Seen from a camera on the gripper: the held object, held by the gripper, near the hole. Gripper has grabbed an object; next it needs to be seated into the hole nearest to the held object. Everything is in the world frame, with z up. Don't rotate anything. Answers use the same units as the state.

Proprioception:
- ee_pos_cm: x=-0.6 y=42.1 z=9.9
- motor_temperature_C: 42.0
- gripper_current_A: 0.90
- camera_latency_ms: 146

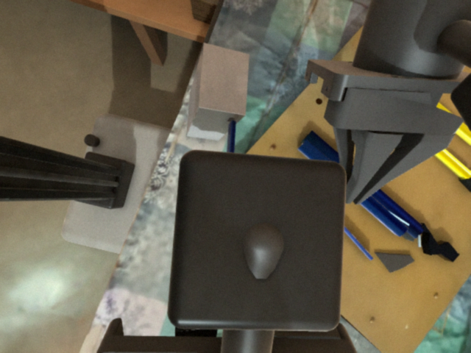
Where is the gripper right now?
x=-0.6 y=42.1 z=9.9
